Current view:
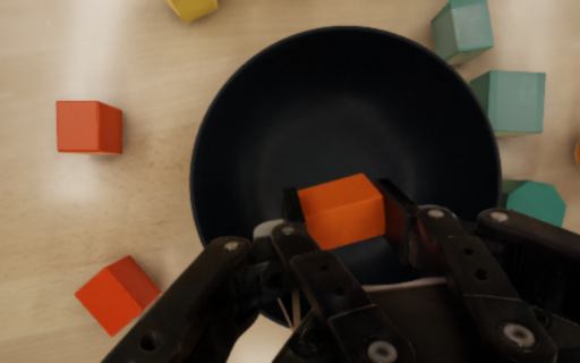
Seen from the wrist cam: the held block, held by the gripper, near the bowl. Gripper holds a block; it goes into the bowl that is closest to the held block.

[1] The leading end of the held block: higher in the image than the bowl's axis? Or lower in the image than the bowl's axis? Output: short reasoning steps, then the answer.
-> Leading end at (329, 200), bowl at (345, 184)
Gap along the axis ≈ 20.3 mm
Pushed straight in, it lands at (325, 197)
Its miss has a component of 13.4 px toward the bottom of the picture
Scale that way ≈ 1.84 px/mm
Offset = 13.4 / 1.84 = 7.3 mm
Final answer: lower
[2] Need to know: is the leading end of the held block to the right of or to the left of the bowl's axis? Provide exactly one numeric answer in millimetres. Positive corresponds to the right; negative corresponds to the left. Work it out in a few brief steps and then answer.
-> Leading end at (329, 200), bowl at (345, 184)
Gap along the axis ≈ 20.3 mm
Pushed straight in, it lands at (325, 197)
Its miss has a component of 20.6 px to the left
Scale that way ≈ 1.84 px/mm
Offset = 20.6 / 1.84 = 11.2 mm
Final answer: -11.2
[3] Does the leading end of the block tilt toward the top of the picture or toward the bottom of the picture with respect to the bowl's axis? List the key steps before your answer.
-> Leading end at (329, 200)
20 mm back along its center line: (338, 217)
If it were straight, that would be at (334, 203)
The difference has a component of 14.1 px toward the bottom of the picture
At about 2.31 px/mm, that's 14.1 / 2.31 = 6.1 mm
Its back end leans asin(6.1 / 20) = 18° that way, so its leading end points toward the top of the picture
Final answer: up
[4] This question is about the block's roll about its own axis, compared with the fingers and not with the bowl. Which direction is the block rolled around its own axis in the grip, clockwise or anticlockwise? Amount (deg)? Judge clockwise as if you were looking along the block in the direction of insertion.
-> anticlockwise, 11 degrees
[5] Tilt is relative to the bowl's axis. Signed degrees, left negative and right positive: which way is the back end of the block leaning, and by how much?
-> +6°
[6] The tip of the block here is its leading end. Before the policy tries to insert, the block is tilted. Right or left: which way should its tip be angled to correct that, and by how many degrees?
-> Right, 6 degrees
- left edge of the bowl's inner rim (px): (192, 184)
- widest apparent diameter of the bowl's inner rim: 306 px
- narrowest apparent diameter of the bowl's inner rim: 303 px
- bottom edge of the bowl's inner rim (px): (345, 335)
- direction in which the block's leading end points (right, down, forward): [-0.10, -0.33, 0.94]
